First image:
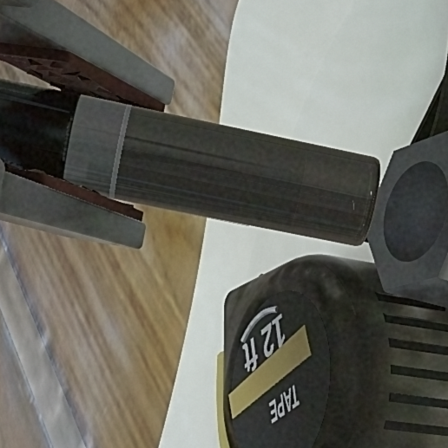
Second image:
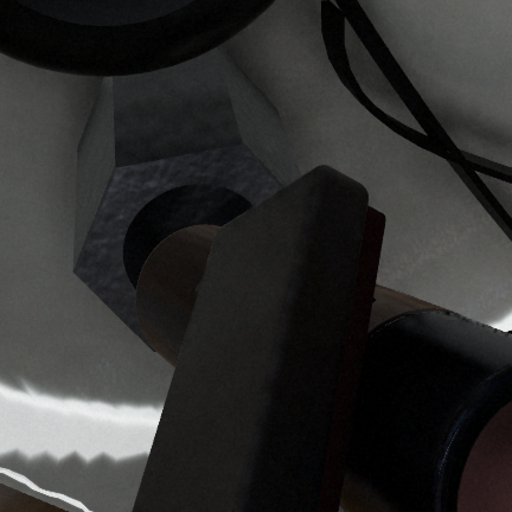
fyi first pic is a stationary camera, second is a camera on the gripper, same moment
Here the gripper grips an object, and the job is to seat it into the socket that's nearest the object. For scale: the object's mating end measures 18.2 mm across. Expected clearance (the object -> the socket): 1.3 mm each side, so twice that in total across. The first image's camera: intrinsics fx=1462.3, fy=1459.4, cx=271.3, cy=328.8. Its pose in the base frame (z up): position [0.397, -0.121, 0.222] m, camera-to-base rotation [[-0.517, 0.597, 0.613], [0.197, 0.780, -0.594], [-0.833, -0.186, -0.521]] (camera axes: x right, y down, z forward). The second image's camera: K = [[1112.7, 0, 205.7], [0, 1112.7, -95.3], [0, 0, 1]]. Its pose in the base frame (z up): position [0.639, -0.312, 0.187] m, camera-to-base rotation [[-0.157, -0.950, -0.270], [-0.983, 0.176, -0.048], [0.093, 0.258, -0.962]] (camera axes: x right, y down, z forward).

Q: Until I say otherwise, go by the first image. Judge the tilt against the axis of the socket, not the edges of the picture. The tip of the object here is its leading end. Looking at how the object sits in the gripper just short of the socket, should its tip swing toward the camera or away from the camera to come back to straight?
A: Its tip should swing 26.3° away from the camera.
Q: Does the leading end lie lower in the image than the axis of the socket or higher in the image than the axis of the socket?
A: lower
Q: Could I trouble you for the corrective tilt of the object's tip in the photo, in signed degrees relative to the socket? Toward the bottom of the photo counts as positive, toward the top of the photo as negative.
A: +4.6°
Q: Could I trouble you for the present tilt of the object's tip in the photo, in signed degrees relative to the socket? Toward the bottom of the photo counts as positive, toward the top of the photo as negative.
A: -4.6°
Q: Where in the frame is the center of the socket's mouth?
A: (415, 211)
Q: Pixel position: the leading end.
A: (370, 202)
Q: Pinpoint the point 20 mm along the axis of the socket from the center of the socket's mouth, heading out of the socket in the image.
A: (335, 188)
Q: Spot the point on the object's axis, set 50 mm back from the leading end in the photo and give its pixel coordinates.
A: (123, 152)
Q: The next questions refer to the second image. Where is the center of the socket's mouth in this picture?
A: (196, 250)
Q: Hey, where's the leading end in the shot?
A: (198, 293)
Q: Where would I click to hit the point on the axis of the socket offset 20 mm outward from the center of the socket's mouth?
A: (210, 339)
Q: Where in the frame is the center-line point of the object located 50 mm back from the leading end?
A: (371, 395)
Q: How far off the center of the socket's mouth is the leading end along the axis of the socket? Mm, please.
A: 11.0 mm
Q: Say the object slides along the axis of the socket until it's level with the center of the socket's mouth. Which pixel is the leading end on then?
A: (192, 247)
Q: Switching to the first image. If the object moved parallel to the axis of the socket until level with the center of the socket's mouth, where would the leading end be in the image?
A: (414, 215)
